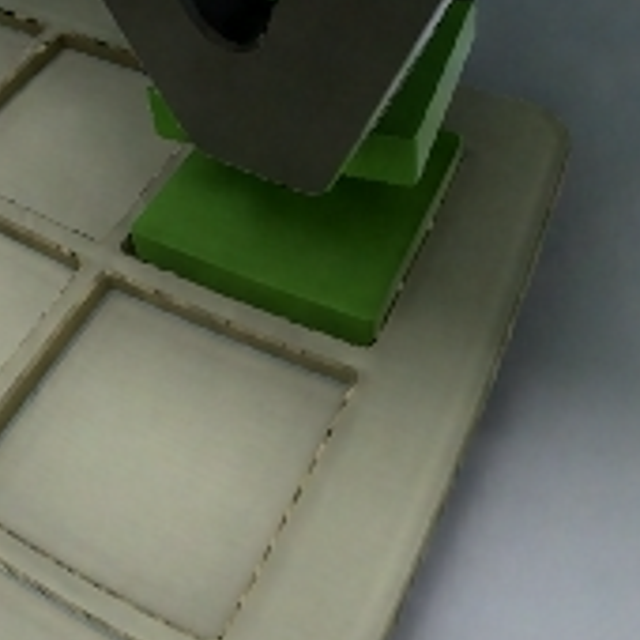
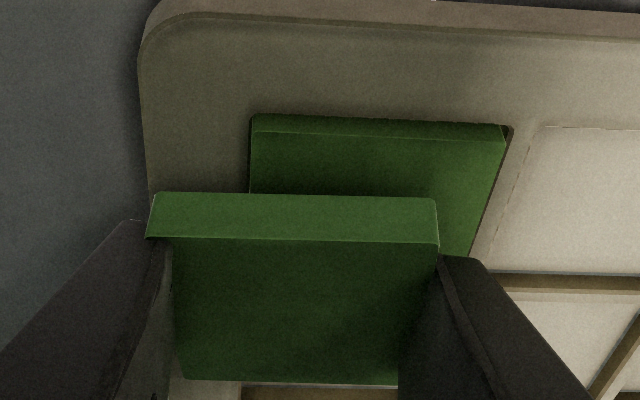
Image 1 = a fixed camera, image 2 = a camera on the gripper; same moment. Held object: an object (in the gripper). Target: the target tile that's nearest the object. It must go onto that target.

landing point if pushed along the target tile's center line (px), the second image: (296, 228)
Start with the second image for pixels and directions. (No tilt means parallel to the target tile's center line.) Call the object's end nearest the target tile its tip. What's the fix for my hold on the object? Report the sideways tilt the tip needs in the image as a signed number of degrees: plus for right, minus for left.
-4.2°
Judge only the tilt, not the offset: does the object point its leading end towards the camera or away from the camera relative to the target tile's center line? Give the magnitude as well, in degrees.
towards, 3.1°
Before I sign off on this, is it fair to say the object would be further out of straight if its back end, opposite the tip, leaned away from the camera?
Yes
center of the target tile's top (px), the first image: (302, 181)
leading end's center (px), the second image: (297, 276)
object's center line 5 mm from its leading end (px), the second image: (294, 318)
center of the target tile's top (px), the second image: (364, 226)
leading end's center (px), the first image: (325, 83)
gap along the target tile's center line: 6.7 mm
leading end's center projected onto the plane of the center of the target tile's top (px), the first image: (327, 132)
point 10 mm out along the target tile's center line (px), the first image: (297, 105)
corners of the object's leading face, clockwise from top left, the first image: (260, 5), (476, 34), (415, 189), (154, 137)
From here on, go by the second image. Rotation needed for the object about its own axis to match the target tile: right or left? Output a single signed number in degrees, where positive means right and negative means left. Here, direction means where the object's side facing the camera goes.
5.3
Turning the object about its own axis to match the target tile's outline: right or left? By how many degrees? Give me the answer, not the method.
right, 5.3°
